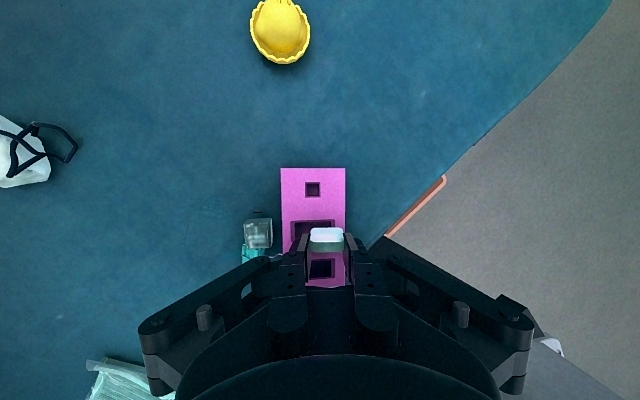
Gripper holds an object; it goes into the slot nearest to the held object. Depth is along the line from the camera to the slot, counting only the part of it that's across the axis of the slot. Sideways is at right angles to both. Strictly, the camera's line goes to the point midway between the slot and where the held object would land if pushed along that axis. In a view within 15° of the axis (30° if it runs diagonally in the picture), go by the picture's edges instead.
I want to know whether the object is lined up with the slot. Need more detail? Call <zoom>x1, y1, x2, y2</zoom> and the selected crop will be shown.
<zoom>260, 180, 370, 290</zoom>
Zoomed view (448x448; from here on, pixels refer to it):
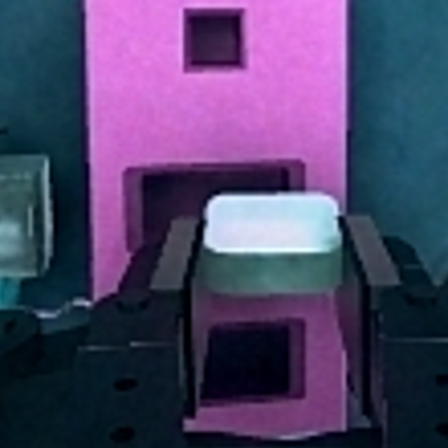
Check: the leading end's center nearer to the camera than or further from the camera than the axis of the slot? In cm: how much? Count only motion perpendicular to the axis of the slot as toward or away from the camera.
further, 0.54 cm
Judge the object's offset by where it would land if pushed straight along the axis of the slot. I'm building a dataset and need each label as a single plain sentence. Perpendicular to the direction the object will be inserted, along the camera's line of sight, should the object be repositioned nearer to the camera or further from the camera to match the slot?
It should be repositioned nearer to the camera.
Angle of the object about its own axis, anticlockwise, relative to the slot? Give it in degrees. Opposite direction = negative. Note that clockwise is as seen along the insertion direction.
2
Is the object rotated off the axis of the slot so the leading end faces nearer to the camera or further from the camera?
nearer
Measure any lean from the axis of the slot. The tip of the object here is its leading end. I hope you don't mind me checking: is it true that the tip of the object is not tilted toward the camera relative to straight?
No
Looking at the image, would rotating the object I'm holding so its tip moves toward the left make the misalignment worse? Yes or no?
No
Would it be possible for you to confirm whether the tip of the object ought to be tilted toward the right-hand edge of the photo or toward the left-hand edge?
It ought to be tilted toward the left-hand edge.
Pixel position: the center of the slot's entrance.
(216, 205)
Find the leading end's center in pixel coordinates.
(271, 214)
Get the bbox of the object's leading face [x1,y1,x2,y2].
[209, 193, 333, 235]
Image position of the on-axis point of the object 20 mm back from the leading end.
(272, 267)
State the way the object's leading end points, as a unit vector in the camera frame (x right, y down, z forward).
[0.03, -0.33, 0.94]
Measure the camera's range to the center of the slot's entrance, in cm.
17.3 cm
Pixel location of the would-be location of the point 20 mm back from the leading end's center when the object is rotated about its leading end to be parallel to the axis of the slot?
(290, 242)
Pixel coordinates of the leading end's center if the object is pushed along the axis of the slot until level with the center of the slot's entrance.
(265, 205)
